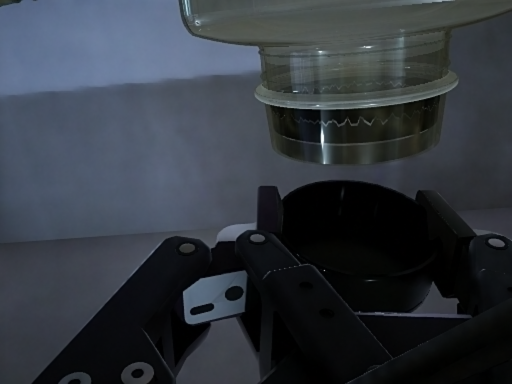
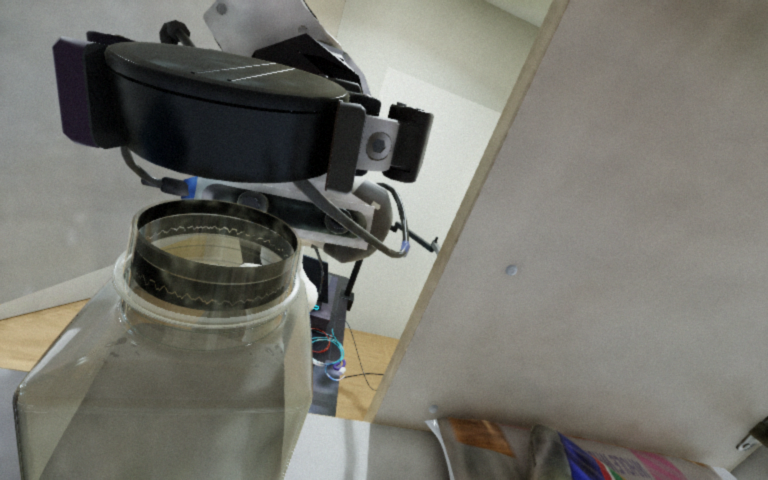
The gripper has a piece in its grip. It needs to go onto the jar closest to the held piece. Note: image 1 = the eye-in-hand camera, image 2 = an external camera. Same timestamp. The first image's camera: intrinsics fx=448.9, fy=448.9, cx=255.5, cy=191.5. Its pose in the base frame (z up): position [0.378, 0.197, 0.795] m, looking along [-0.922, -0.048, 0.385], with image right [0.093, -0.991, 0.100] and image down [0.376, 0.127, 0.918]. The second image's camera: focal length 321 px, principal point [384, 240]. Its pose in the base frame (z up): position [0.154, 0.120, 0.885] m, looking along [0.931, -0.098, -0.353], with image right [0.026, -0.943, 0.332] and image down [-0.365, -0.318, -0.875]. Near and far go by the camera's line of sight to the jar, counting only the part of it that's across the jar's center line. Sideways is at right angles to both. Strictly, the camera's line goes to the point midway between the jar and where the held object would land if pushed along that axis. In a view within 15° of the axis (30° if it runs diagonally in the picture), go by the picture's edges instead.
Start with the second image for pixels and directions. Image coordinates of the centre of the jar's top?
[226, 228]
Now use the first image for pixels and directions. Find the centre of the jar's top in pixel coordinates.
[352, 138]
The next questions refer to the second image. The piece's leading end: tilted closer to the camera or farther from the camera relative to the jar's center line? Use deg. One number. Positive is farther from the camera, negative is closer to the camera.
7
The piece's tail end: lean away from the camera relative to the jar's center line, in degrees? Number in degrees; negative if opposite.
-7
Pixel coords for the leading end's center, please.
[243, 143]
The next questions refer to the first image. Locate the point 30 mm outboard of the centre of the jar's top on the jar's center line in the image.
[354, 227]
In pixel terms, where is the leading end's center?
[356, 220]
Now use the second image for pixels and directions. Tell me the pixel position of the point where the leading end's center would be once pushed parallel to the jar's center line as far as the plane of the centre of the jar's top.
[227, 232]
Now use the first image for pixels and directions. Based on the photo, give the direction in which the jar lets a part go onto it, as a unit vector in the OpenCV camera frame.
[-0.10, -0.92, -0.38]
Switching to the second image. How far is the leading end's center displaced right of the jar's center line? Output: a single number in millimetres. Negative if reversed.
0.6
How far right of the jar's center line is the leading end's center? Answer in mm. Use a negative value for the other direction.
0.6
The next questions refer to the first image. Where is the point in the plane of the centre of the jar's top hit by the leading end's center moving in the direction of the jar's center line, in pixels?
[355, 135]
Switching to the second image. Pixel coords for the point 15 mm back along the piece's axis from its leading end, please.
[243, 86]
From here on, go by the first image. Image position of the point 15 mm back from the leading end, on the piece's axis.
[350, 256]
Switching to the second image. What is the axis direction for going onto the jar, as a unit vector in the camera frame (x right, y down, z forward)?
[-0.33, 0.88, 0.35]
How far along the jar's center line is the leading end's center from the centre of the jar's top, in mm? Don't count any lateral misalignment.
29.0 mm
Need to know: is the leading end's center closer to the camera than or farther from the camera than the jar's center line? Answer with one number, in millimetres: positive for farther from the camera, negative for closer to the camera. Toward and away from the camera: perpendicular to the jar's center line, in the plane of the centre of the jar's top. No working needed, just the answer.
-2.8
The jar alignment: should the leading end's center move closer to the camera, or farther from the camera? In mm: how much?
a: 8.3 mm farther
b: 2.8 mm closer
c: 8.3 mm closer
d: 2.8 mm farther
d
